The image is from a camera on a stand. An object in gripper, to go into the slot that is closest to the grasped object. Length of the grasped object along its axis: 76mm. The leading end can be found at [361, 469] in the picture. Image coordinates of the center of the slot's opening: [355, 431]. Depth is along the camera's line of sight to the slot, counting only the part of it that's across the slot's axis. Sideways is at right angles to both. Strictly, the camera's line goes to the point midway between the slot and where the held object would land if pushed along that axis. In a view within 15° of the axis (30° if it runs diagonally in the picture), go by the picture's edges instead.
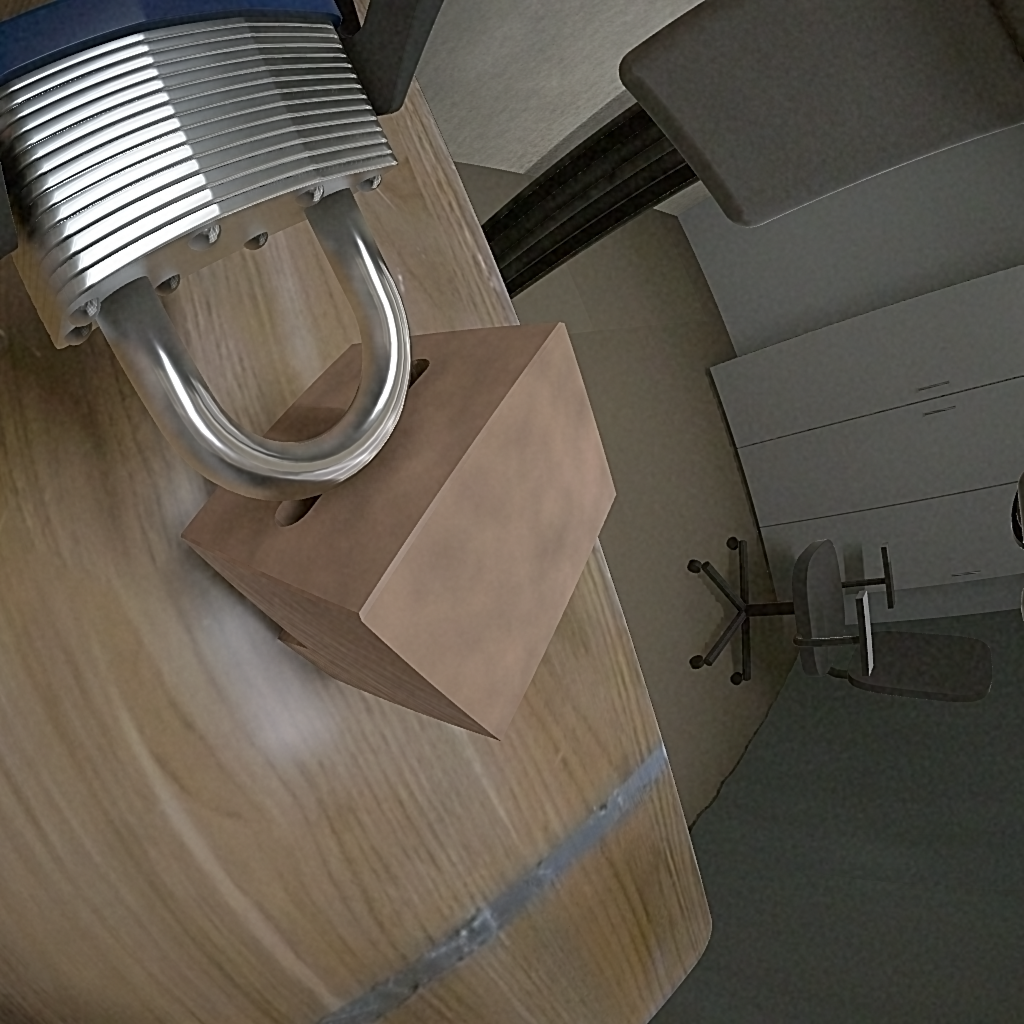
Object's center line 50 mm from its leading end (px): [198, 164]
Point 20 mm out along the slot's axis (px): [295, 339]
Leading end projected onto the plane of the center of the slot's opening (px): [368, 479]

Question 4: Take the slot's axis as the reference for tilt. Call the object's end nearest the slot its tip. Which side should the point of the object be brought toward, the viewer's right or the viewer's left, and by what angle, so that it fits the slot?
The viewer's right, 4°

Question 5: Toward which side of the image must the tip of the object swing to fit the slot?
Right

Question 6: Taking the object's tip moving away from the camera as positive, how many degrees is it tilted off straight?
-11°

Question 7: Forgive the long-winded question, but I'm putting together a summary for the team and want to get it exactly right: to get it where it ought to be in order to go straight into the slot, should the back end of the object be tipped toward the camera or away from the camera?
Toward

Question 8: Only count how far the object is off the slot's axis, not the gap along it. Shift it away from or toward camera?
Away

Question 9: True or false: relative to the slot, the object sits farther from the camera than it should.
False
